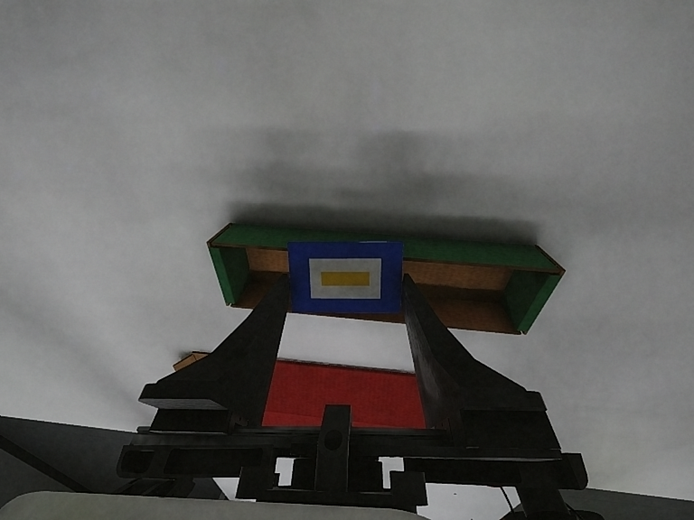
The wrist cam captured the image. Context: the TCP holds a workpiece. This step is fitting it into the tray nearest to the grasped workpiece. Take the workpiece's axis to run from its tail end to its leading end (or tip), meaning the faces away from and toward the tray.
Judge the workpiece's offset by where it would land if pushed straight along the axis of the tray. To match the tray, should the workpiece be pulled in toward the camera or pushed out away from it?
Pushed out

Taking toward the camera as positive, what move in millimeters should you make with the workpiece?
-18 mm

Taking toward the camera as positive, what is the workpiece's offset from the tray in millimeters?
18 mm

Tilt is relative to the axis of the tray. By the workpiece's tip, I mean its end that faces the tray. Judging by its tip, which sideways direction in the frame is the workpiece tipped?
Left

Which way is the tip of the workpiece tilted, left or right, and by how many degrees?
Left, 2 degrees

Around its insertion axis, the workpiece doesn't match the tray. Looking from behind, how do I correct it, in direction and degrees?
Clockwise by 4°

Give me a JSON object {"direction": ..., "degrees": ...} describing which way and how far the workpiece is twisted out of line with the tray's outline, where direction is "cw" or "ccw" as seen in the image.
{"direction": "ccw", "degrees": 4}

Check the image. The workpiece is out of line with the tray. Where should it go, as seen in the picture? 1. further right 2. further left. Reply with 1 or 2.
1

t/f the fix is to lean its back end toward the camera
false
